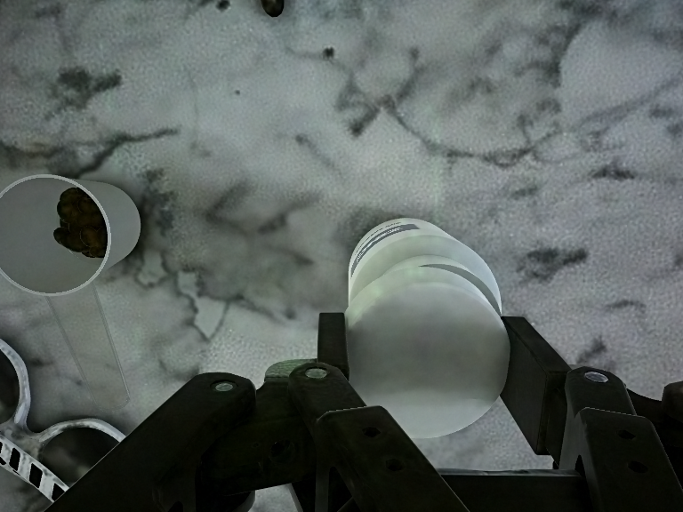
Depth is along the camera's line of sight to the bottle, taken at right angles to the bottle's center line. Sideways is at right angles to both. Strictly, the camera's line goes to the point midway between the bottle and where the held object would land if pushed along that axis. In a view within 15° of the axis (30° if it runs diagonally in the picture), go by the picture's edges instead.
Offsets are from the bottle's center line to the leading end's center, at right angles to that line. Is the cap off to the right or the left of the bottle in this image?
The left
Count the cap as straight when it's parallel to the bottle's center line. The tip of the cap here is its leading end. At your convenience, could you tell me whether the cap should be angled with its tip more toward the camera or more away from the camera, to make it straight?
Away
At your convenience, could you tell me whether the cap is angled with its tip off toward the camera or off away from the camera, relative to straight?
Toward
